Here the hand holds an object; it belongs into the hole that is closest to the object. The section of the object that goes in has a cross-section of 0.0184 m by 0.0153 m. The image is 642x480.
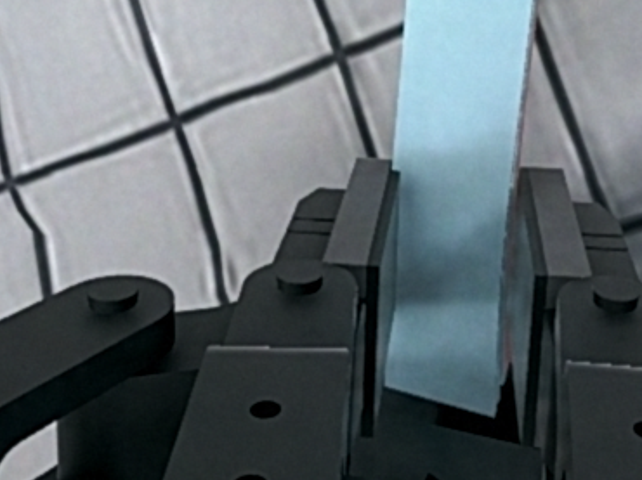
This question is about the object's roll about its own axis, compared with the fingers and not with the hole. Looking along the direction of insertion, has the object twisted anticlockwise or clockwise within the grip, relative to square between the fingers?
clockwise

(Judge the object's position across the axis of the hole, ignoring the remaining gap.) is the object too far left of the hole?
yes

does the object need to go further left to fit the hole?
no

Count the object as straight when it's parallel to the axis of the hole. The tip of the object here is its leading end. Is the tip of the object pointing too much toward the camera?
No

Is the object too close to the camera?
No.

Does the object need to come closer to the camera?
Yes.

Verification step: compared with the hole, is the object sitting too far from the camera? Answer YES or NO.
YES
